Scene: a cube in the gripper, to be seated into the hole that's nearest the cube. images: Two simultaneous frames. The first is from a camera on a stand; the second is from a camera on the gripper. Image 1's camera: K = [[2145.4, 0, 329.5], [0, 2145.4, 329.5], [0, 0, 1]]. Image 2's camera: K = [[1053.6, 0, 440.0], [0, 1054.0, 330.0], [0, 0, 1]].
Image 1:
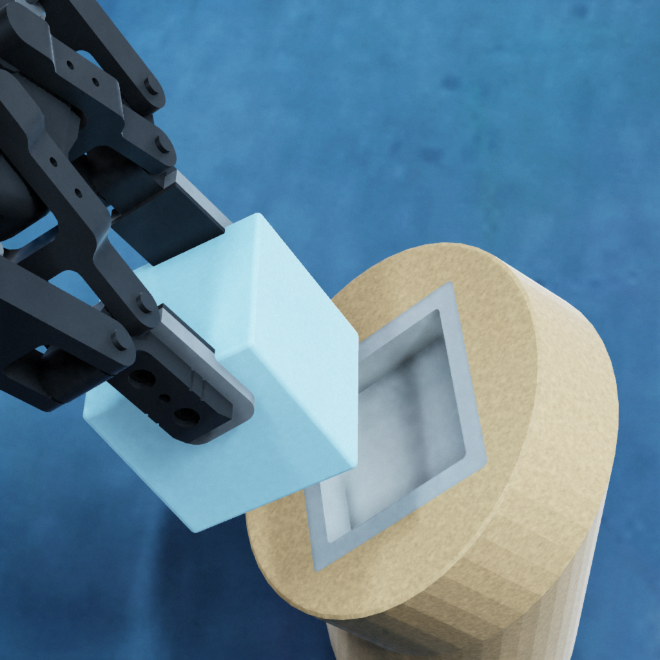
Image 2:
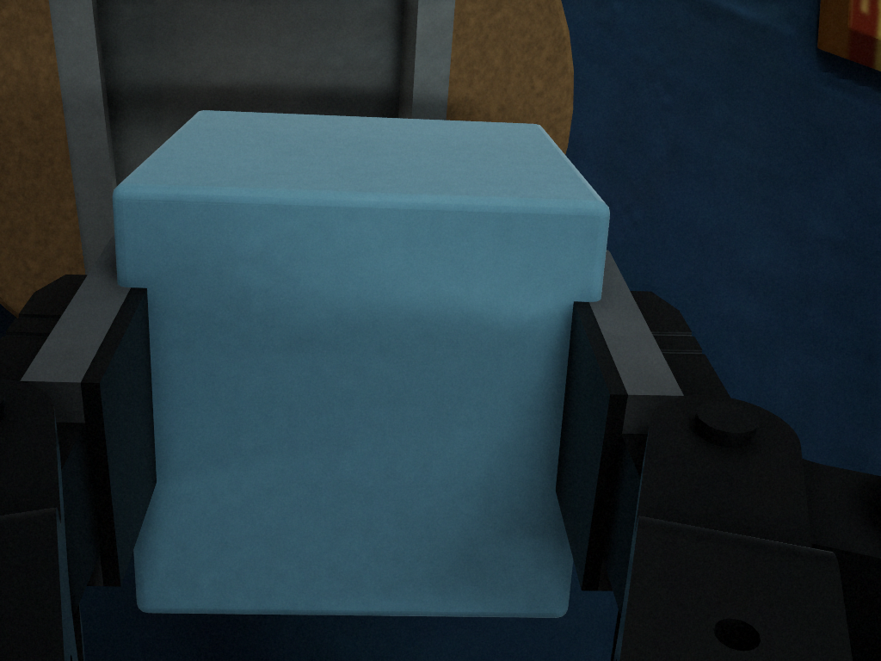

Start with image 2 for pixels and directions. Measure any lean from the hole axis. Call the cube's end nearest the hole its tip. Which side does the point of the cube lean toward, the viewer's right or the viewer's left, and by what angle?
The viewer's right, 7°

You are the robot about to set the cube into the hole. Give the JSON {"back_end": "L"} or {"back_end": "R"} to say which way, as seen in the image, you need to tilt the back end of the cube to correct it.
{"back_end": "R"}

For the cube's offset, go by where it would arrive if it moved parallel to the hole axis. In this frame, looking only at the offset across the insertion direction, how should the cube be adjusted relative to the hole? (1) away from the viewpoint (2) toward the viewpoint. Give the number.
2

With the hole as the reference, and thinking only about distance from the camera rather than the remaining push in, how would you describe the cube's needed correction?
Closer to the camera

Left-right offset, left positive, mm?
-9.5 mm

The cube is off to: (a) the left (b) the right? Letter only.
b

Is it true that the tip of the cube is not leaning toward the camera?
Yes

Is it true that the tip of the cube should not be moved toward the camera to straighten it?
No

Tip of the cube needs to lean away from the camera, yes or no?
No
